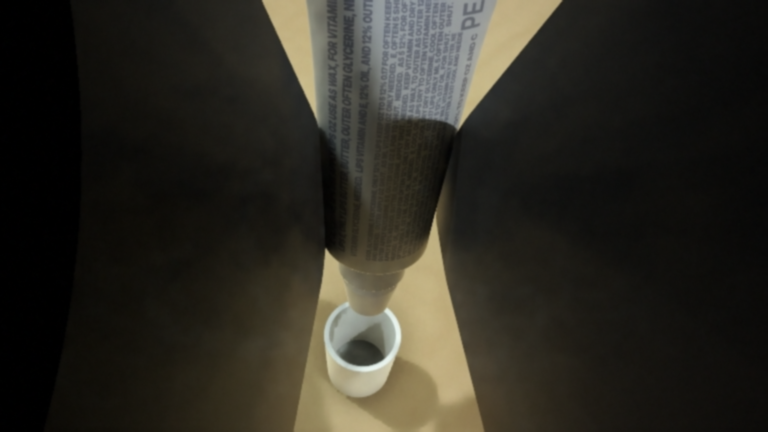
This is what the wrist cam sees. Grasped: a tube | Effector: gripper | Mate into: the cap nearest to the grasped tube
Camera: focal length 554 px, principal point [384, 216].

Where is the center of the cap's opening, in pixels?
[362, 333]
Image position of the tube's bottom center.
[368, 301]
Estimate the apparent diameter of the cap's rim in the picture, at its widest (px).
66 px
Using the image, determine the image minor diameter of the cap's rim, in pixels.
62 px
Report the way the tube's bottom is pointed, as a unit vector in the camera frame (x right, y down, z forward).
[-0.09, 0.73, 0.67]
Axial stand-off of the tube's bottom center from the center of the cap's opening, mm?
17.2 mm
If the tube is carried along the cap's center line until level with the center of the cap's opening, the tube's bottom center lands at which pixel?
[362, 341]
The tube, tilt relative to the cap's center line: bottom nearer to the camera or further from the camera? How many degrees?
nearer, 12.4 degrees
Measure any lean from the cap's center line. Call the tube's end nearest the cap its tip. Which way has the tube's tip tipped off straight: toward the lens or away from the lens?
Toward the lens, by 12.4°.
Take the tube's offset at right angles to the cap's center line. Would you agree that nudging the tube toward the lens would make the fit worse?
Yes
